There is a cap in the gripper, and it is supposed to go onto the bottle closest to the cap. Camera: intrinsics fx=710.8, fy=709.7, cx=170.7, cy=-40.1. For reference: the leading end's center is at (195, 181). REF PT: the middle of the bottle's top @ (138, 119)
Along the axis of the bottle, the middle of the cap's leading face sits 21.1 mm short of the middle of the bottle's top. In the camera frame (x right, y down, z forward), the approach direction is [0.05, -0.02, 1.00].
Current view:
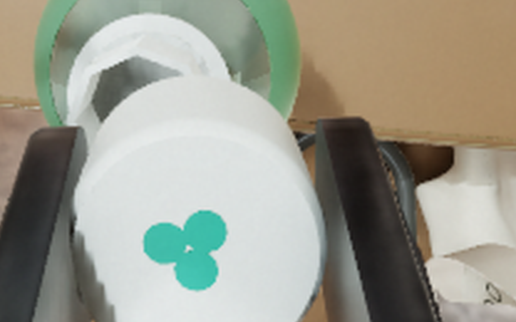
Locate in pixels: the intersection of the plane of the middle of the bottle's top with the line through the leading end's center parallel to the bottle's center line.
(197, 139)
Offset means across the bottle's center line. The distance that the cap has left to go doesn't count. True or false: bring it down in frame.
False
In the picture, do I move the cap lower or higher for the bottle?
Move it higher in the picture.
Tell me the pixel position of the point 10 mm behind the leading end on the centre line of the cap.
(195, 215)
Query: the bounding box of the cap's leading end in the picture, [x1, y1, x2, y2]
[86, 75, 304, 283]
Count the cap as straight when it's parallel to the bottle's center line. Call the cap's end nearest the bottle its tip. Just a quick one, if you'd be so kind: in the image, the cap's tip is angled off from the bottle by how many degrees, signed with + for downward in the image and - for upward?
-6°
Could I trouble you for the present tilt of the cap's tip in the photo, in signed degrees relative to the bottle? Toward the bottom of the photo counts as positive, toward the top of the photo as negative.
-6°
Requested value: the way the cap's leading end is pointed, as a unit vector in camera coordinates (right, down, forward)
[0.03, -0.12, 0.99]
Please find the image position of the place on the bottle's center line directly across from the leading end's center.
(122, 156)
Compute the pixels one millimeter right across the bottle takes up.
5.9
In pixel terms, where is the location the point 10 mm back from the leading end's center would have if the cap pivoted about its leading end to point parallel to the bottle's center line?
(193, 207)
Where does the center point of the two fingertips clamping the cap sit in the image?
(196, 183)
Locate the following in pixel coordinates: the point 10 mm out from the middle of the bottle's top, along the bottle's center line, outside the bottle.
(131, 135)
